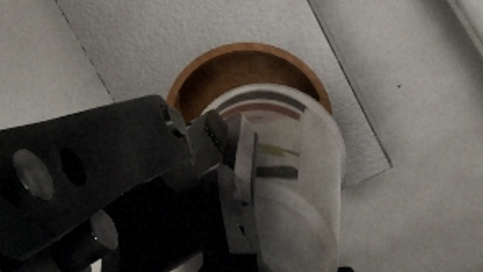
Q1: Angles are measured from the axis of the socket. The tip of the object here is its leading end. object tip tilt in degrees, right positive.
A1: 4.5
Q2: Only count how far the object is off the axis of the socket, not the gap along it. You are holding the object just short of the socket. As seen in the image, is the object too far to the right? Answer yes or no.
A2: Yes
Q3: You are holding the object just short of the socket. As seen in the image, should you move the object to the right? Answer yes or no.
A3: No
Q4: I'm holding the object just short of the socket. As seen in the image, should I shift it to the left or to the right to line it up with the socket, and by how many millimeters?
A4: To the left, 6 mm
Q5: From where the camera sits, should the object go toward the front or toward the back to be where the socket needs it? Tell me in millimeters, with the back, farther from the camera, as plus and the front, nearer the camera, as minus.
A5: -5 mm
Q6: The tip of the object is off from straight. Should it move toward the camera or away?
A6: away
